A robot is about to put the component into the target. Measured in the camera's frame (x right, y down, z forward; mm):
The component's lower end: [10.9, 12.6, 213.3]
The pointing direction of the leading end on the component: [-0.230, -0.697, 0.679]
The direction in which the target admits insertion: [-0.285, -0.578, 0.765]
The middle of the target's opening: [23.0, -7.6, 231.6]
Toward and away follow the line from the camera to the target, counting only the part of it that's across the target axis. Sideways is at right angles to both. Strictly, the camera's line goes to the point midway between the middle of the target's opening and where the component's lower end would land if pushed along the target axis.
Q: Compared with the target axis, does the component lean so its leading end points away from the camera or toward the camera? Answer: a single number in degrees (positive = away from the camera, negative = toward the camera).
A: -6
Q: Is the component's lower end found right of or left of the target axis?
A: Left
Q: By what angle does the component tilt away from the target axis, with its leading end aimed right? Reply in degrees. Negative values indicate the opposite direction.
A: +7
